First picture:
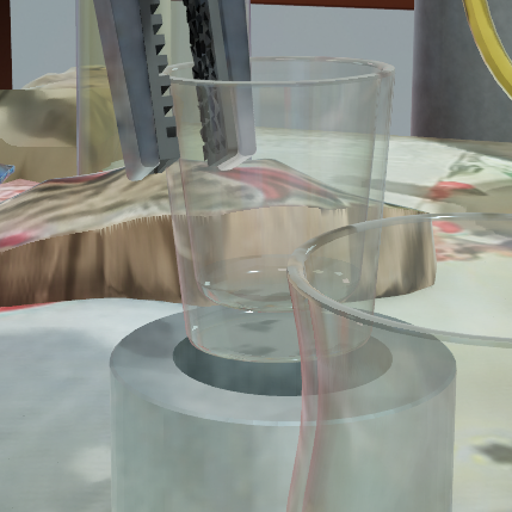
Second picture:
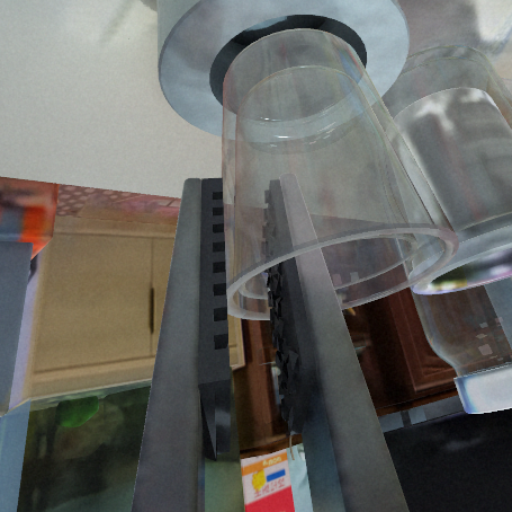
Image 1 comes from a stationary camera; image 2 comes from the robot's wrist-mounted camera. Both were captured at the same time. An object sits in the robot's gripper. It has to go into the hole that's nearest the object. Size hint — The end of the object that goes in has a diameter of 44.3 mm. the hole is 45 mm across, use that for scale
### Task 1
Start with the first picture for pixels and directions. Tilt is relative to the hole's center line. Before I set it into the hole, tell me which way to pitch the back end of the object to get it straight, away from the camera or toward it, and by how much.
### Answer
Toward the camera by 3°
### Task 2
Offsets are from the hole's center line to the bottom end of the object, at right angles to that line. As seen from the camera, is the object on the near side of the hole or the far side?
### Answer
far
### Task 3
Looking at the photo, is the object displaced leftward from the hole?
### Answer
Yes
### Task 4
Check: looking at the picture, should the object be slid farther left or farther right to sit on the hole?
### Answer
Farther right
